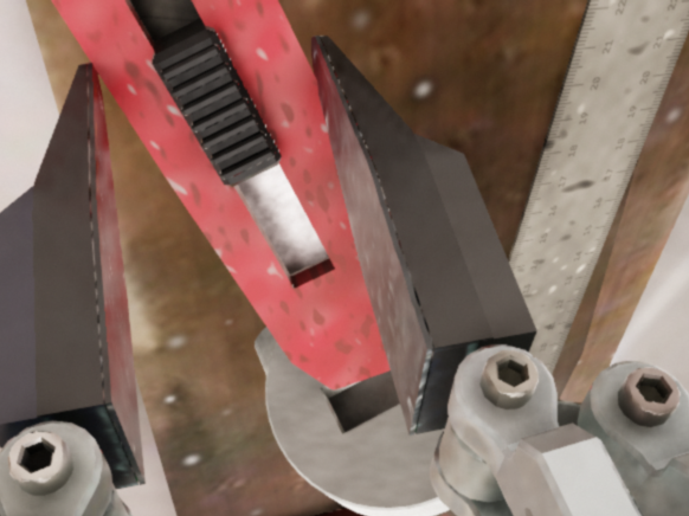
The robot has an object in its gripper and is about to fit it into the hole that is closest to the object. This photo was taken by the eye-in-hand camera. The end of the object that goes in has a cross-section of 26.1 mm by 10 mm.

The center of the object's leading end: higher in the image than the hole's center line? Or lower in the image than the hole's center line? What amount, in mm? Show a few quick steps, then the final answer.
Leading end at (377, 358), hole at (386, 381)
Gap along the axis ≈ 20.0 mm
Pushed straight in, it lands at (388, 382)
Its miss has a component of 0.7 px down in the image
Scale that way ≈ 4.45 px/mm
Offset = 0.7 / 4.45 = 0.2 mm
Answer: Lower, 0.2 mm
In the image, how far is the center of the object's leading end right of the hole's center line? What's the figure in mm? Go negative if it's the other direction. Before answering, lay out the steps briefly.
Leading end at (377, 358), hole at (386, 381)
Gap along the axis ≈ 20.0 mm
Pushed straight in, it lands at (388, 382)
Its miss has a component of 2.2 px right
Scale that way ≈ 4.54 px/mm
Offset = 2.2 / 4.54 = 0.5 mm
Answer: 0.5
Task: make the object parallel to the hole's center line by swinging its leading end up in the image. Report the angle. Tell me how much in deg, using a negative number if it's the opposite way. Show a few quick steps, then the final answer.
Leading end at (377, 358)
50 mm back along its center line: (270, 159)
If it were straight, that would be at (335, 268)
The difference has a component of 133.7 px up in the image
At about 5.92 px/mm, that's 133.7 / 5.92 = 22.6 mm
Its back end leans asin(22.6 / 50) = 27° that way, so its leading end points down in the image
Answer: 27
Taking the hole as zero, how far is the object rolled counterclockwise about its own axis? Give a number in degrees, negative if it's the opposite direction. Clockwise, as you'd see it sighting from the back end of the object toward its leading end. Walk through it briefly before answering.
Across its leading end, its midline runs from (345, 373) to (409, 343)
Matched to the hole, that would run from (346, 375) to (408, 341)
So it's rolled about 5° clockwise
Answer: -5
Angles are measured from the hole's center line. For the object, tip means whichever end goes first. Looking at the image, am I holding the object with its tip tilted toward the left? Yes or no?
No
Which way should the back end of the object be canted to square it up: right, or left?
It should be canted right.
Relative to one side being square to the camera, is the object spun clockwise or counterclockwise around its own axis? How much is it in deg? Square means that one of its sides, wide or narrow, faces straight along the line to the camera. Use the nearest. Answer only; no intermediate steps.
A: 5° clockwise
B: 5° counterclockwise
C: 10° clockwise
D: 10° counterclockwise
A
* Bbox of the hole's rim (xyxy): [319, 330, 454, 434]
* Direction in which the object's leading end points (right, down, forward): [0.38, 0.70, 0.60]
